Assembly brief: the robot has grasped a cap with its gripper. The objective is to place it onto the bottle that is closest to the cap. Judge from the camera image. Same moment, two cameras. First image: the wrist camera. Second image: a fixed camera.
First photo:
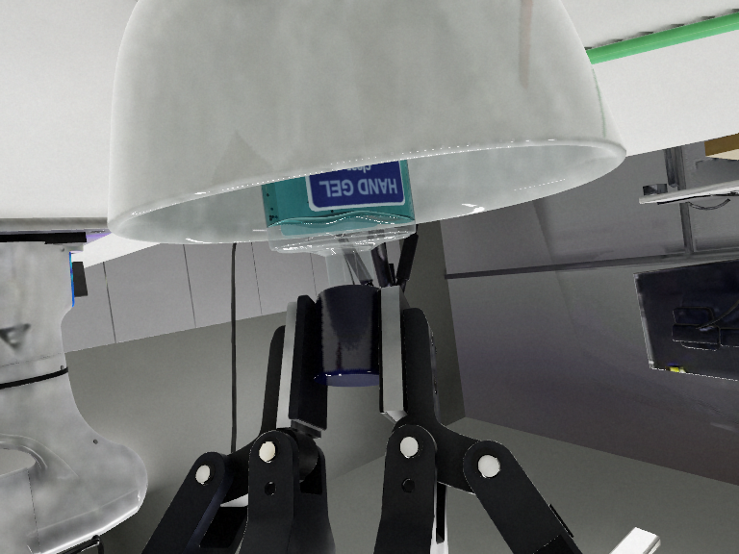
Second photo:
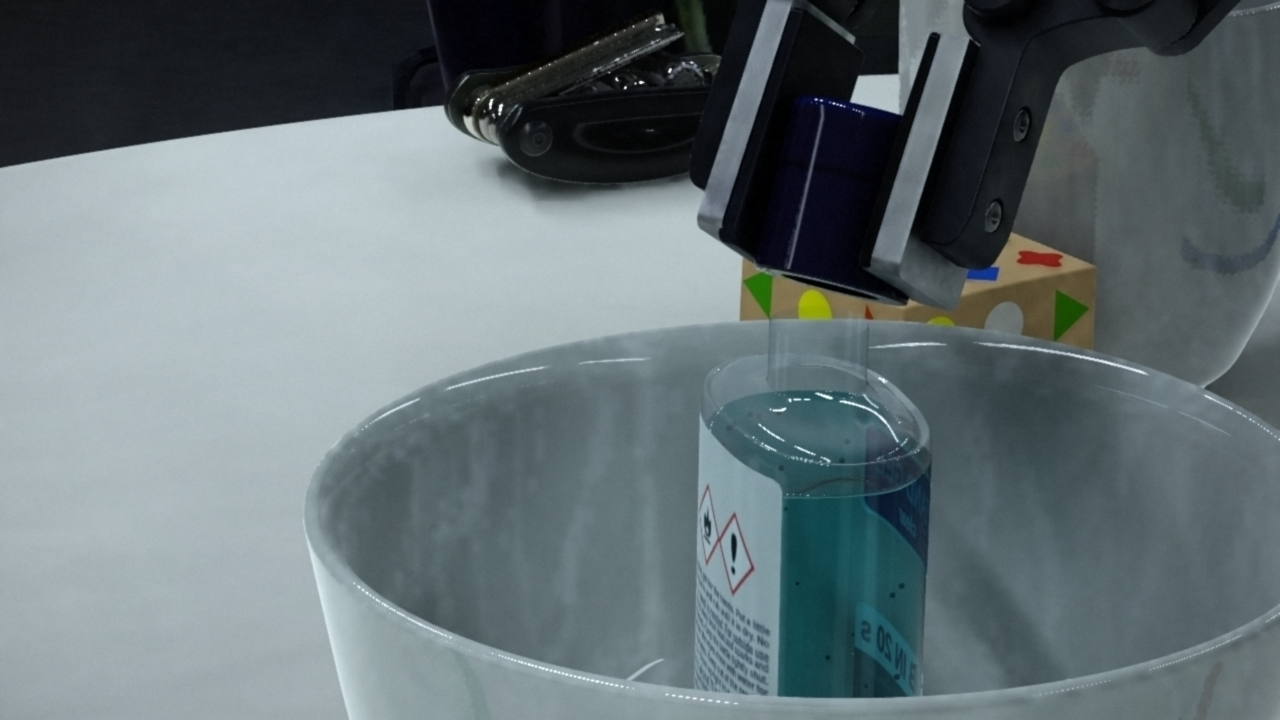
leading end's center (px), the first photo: (353, 297)
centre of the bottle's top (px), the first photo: (347, 253)
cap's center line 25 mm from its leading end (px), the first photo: (354, 375)
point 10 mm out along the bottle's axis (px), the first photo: (351, 284)
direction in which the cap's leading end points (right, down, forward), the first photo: [-0.02, -0.92, 0.39]
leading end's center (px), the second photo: (829, 287)
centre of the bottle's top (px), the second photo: (815, 380)
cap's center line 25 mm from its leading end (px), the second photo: (870, 126)
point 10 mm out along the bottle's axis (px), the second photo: (817, 317)
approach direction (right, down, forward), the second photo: [-0.01, 0.94, 0.34]
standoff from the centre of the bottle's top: 14.4 mm
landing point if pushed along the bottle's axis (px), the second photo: (827, 377)
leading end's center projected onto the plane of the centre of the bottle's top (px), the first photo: (347, 253)

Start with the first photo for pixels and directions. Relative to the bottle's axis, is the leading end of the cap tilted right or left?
right

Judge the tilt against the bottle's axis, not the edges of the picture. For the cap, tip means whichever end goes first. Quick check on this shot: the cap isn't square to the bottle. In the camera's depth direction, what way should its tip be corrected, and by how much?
Toward the camera, 24.4°

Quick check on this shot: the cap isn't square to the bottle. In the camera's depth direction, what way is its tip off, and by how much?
Away from the camera, 24.4°

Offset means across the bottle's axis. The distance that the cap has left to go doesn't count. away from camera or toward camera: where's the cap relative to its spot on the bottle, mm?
toward camera, 2.4 mm
